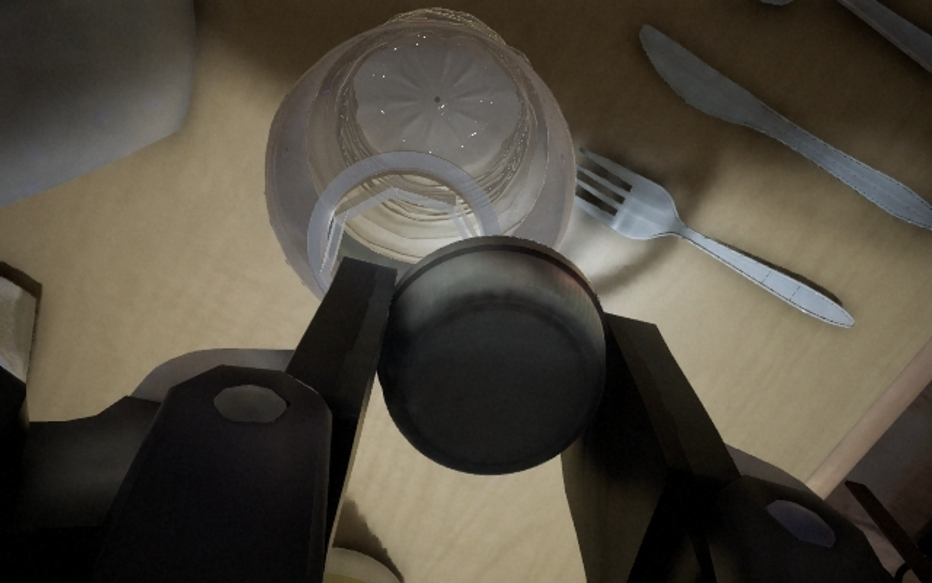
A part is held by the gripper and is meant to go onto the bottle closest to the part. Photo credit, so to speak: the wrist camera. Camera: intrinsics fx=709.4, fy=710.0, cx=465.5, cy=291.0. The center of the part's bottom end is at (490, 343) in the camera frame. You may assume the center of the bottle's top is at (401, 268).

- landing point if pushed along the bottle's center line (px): (485, 295)
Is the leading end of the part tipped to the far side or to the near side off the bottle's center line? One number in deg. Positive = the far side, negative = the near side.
-1
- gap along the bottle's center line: 16.2 mm
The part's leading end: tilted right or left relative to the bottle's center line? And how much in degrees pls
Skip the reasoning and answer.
1° right
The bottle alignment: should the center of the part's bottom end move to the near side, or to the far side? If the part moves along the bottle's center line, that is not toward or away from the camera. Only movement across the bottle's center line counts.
near side
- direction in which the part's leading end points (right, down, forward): [0.00, -0.40, 0.91]
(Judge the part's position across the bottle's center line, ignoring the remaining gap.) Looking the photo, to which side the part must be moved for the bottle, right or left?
Left
